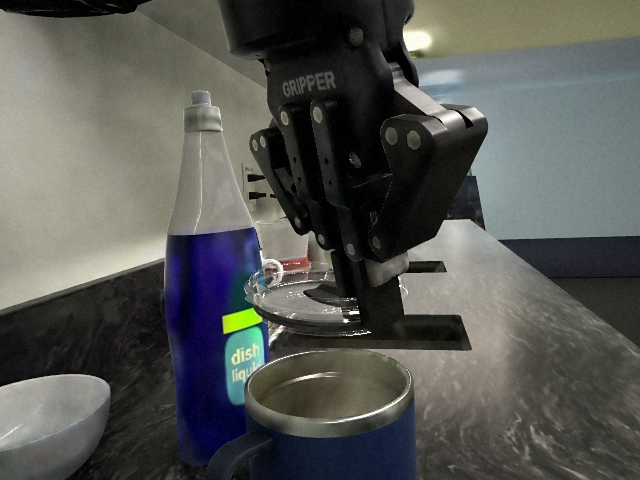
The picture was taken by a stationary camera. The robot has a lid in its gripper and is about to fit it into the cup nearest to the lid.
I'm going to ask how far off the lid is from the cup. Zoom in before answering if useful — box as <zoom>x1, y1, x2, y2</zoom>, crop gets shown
<zoom>190, 210, 460, 480</zoom>
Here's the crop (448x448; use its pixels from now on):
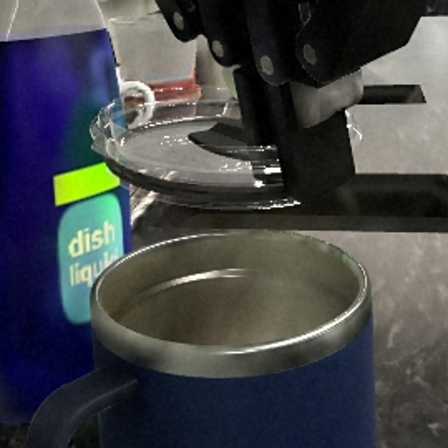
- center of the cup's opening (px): (229, 278)
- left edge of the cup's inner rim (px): (99, 285)
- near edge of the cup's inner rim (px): (233, 344)
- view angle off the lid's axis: 72 degrees
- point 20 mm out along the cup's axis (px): (226, 218)
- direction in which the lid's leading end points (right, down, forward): [-0.03, 0.99, 0.16]
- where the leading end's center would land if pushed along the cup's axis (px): (230, 256)
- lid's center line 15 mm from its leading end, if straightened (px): (223, 123)
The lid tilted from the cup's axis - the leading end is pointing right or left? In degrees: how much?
left, 5 degrees
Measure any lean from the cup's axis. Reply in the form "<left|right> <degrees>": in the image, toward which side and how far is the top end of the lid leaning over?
right 5
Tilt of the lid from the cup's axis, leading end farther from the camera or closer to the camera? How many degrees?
farther, 2 degrees
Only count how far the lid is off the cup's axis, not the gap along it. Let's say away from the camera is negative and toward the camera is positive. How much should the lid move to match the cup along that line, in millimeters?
+17.4 mm
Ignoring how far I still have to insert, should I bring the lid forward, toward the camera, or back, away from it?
I should bring it forward.
